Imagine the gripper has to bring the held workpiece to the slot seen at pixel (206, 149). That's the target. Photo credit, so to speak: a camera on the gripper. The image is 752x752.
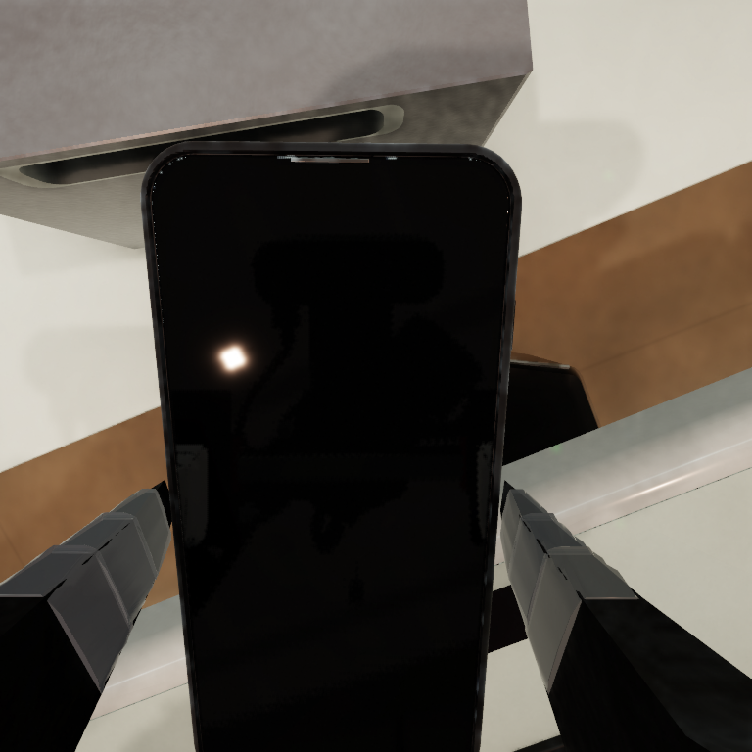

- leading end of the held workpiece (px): (332, 145)
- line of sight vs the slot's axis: 69°
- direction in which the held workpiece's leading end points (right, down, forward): [0.01, -0.98, -0.20]
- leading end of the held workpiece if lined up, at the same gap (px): (212, 179)

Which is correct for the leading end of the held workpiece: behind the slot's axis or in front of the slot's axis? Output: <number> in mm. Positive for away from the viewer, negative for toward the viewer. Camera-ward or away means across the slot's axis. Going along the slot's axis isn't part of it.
-13.5

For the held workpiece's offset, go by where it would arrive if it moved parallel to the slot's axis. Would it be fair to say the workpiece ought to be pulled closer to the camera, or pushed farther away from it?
pushed

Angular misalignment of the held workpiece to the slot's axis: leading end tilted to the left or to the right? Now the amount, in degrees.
8° right

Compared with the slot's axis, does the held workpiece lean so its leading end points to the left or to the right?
right

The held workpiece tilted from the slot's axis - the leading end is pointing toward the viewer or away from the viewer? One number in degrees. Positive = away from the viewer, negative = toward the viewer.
-5

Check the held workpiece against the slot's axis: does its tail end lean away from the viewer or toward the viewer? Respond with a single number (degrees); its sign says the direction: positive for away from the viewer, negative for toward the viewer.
5
